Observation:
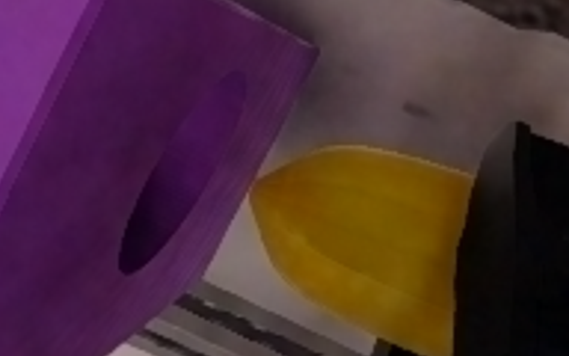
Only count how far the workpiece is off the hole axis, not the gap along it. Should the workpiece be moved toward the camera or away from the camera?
toward the camera
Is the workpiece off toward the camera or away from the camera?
away from the camera
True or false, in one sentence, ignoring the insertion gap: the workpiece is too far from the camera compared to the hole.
True, it is too far from the camera.
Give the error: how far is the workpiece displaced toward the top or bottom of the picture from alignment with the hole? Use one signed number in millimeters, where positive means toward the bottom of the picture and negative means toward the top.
-2.0 mm
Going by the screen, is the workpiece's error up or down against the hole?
The error is up on the screen.
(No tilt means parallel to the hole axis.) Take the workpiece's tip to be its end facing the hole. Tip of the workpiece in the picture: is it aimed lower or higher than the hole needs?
lower
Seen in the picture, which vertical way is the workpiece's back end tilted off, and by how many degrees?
Up, 7.4°
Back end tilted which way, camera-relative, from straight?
Away from the camera.
